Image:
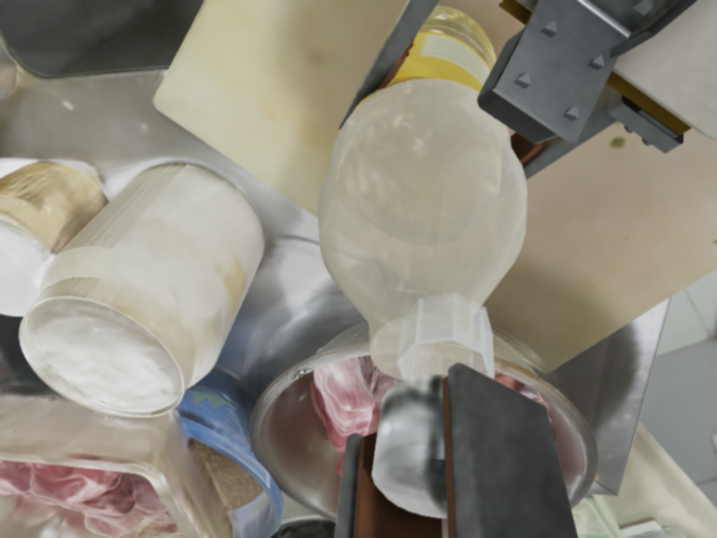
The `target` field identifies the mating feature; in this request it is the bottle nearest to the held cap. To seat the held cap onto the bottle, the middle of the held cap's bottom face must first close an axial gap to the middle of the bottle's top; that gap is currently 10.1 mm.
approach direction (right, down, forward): [0.15, -0.60, 0.78]
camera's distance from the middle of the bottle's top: 14.9 cm
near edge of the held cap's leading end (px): (443, 374)

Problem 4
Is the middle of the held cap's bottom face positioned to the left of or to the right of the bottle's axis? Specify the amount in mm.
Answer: 0.5 mm left
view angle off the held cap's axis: 56°
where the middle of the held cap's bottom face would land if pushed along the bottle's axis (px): (443, 381)
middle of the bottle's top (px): (445, 370)

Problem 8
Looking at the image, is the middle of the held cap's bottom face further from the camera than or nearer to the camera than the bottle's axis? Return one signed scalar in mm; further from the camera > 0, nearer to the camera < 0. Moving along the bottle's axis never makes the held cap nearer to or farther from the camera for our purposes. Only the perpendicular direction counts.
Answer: 4.1

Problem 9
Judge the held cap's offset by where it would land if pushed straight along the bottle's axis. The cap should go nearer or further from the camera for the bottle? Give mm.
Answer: Nearer, 4.1 mm.
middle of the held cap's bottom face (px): (441, 412)
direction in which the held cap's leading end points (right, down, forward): [0.14, -0.66, 0.73]
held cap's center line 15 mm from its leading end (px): (439, 469)

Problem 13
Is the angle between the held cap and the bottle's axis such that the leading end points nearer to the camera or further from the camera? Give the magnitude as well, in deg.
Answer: 4° nearer

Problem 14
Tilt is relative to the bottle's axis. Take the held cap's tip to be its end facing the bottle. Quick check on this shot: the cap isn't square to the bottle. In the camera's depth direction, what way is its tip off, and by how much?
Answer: Toward the camera, 4°
